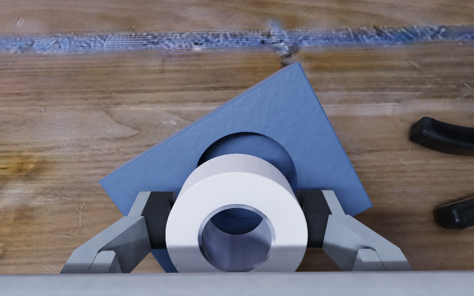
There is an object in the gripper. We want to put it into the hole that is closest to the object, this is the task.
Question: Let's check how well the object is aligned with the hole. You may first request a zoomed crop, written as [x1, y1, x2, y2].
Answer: [130, 56, 370, 296]
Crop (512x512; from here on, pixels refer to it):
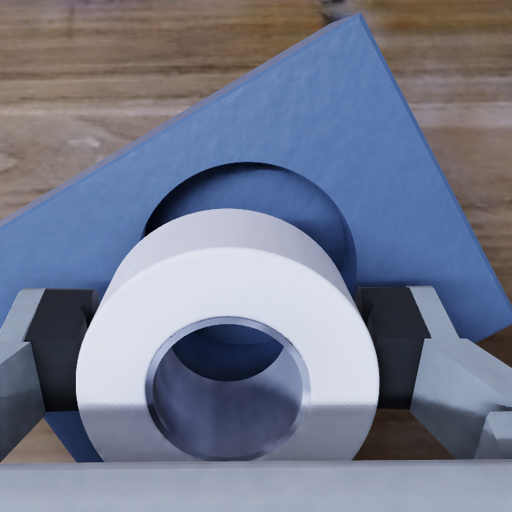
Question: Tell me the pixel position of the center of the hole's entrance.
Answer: (246, 270)
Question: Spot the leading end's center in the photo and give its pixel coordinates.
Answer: (227, 326)
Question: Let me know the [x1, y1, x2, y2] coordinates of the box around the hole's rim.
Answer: [136, 161, 356, 371]
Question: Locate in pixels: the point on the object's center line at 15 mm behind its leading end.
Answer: (227, 363)
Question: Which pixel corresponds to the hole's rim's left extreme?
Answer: (136, 279)
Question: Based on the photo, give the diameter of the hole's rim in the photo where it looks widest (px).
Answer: 221
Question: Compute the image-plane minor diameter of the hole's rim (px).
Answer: 208
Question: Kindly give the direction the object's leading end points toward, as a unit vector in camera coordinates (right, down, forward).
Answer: [0.00, -0.25, 0.97]
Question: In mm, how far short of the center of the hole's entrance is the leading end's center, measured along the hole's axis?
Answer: 19.5 mm
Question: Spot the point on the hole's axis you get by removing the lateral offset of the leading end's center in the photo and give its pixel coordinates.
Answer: (250, 302)
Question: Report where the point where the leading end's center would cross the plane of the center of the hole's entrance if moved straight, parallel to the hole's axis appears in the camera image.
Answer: (226, 292)
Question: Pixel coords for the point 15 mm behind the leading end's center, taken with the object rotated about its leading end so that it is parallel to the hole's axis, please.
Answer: (228, 361)
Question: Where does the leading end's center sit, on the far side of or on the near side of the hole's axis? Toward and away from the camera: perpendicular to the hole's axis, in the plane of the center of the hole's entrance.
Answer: far side
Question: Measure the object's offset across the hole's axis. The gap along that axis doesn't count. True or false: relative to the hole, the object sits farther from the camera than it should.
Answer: True
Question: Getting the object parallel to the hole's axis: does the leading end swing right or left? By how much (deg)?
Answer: 1 deg left
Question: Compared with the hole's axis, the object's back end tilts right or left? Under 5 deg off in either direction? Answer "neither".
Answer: neither
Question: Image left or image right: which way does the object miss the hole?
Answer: Image left
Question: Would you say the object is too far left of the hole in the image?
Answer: Yes
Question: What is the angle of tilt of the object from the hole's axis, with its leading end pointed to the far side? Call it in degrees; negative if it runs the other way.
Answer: -2
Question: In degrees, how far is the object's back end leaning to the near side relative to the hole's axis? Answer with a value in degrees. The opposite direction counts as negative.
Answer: -2
